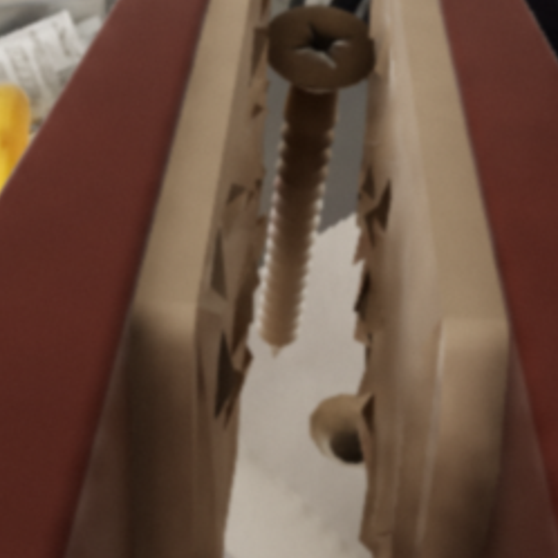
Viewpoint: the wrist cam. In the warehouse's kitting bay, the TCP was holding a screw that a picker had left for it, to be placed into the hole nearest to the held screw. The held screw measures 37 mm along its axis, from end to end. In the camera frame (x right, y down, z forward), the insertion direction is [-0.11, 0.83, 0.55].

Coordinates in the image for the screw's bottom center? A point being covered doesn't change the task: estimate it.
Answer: (273, 358)
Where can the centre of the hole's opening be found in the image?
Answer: (354, 430)
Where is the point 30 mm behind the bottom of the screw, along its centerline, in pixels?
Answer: (310, 115)
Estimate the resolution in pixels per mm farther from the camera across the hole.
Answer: 9.5
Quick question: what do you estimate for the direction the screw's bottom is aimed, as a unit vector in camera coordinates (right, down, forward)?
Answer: [-0.08, 0.71, 0.70]
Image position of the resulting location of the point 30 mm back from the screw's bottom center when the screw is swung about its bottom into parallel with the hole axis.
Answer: (321, 63)
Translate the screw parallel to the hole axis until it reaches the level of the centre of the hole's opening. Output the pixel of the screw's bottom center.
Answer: (269, 388)
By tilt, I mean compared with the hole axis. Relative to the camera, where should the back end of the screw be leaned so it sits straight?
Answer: Away from the camera
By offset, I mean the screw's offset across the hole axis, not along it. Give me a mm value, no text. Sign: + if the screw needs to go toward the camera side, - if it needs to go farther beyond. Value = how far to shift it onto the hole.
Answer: 2
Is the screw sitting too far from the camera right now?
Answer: Yes
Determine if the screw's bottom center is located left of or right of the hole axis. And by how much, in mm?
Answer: Left, 8 mm
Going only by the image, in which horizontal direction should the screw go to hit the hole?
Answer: Rightward
